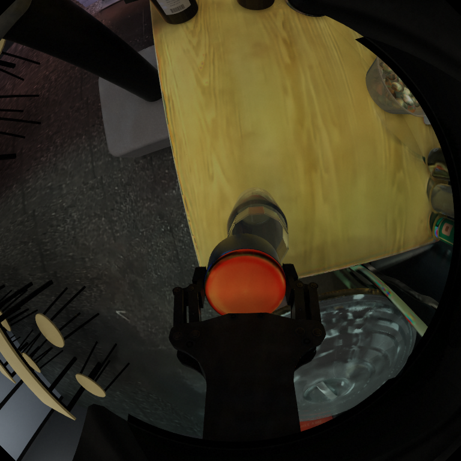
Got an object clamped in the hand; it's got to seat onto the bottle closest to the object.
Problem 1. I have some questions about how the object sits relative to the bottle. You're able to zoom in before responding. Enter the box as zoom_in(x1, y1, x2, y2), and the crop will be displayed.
zoom_in(190, 180, 330, 320)
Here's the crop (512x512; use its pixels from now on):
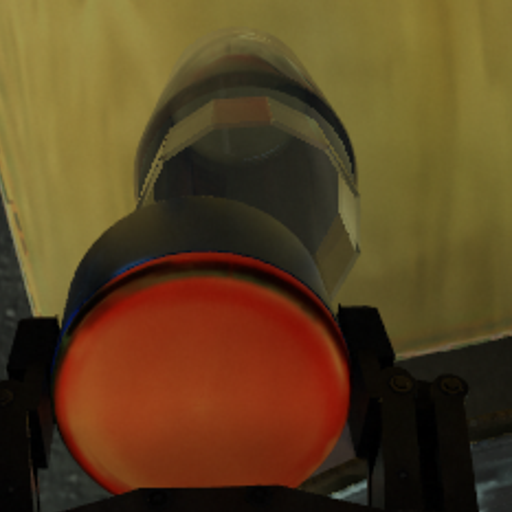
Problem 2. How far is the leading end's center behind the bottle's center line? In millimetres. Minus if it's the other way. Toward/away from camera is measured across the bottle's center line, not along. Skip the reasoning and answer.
19.5
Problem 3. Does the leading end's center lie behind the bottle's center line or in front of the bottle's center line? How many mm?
behind, 19.5 mm
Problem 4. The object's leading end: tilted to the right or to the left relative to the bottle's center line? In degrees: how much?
left, 4°
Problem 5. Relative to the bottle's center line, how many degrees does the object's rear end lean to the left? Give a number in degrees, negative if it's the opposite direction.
-4
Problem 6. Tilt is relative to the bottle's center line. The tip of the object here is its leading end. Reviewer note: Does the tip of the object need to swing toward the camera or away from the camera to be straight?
The tip needs to swing 2° toward the camera.
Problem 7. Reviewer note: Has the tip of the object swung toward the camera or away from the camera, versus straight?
The tip has swung 2° away from the camera.
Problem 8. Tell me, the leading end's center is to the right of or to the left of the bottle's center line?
left
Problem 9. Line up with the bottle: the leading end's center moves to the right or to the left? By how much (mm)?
right, 12.4 mm
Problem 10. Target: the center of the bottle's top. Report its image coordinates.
[249, 231]
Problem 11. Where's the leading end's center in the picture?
[196, 319]
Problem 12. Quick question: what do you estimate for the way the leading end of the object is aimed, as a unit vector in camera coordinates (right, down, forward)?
[0.03, -0.25, 0.97]
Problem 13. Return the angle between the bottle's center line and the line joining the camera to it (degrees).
20°
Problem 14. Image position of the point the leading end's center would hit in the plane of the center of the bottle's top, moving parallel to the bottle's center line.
[197, 303]
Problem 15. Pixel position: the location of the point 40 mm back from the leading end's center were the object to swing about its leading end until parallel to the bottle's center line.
[188, 407]
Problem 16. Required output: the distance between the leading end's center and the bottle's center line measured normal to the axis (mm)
23.1 mm
